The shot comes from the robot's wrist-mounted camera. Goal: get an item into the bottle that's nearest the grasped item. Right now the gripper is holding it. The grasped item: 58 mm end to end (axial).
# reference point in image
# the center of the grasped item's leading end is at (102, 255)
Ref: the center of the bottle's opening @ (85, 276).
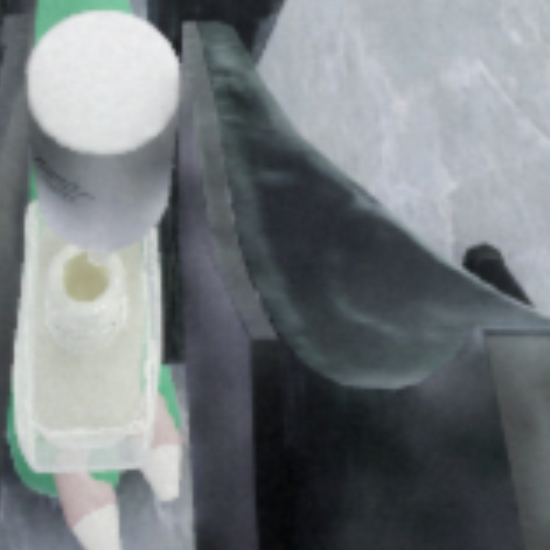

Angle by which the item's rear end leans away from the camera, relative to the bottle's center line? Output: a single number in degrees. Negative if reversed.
-4
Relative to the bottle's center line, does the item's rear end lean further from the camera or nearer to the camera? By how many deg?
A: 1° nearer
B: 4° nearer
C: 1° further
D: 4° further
B
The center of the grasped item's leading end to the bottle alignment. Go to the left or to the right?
Left
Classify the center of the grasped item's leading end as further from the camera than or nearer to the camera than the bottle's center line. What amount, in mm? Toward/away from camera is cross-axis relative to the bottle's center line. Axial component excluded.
0.0 mm
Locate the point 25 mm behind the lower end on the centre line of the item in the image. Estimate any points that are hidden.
(102, 192)
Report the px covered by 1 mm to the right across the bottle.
7.3
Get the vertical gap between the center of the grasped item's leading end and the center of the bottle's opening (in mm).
7.9
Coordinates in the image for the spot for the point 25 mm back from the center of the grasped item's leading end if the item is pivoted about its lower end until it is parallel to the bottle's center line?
(104, 178)
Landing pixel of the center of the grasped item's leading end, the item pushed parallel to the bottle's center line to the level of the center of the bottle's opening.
(102, 276)
